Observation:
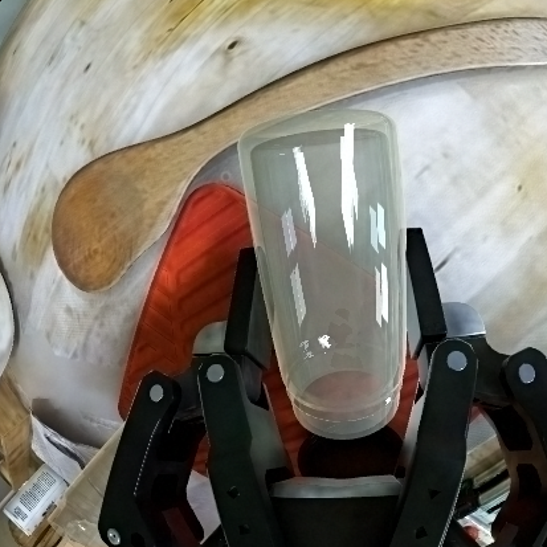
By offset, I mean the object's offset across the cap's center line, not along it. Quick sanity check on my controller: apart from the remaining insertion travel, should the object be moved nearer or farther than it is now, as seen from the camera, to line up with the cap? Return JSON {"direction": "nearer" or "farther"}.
{"direction": "nearer"}
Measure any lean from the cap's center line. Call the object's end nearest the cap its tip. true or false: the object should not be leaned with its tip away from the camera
true
